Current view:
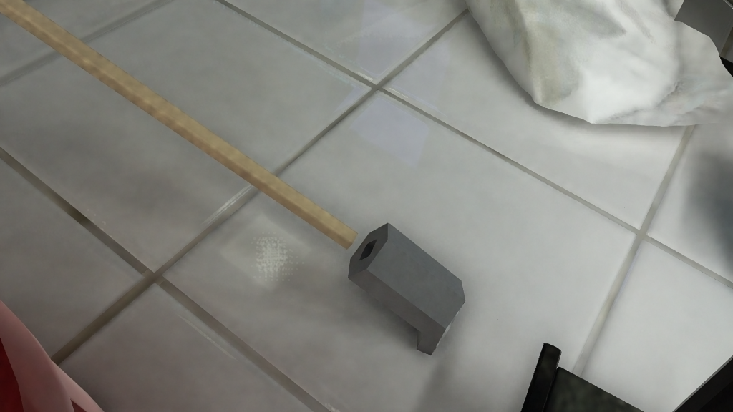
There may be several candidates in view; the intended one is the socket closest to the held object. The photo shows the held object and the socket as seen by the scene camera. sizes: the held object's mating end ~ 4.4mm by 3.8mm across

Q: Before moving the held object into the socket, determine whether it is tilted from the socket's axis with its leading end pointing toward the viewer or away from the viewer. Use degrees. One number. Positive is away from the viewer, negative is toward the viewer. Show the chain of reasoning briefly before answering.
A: If it were straight, the held object would be seen about 73° from end-on
It's seen about 82° from end-on
Its tail end leans 82 - 73 = 9° away from the viewer, so its leading end points toward the viewer
Answer: -9
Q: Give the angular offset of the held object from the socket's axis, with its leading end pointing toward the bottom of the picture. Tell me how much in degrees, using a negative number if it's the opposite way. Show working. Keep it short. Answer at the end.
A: Leading end at (352, 241)
50 mm back along its center line: (190, 129)
If it were straight, that would be at (192, 118)
The difference has a component of 10.0 px toward the bottom of the picture
At about 4.11 px/mm, that's 10.0 / 4.11 = 2.4 mm
Its tail end leans asin(2.4 / 50) = 3° that way, so its leading end points toward the top of the picture
Answer: -3
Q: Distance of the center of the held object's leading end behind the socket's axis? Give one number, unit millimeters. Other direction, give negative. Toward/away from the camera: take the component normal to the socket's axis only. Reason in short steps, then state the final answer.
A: Leading end at (352, 241), socket at (368, 249)
Gap along the axis ≈ 1.8 mm
Pushed straight in, it lands at (357, 245)
Its miss has a component of 11.1 px away from the viewer
Scale that way ≈ 1.23 px/mm
Offset = 11.1 / 1.23 = 9.0 mm
Answer: 9.0
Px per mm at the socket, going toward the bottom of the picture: 4.0
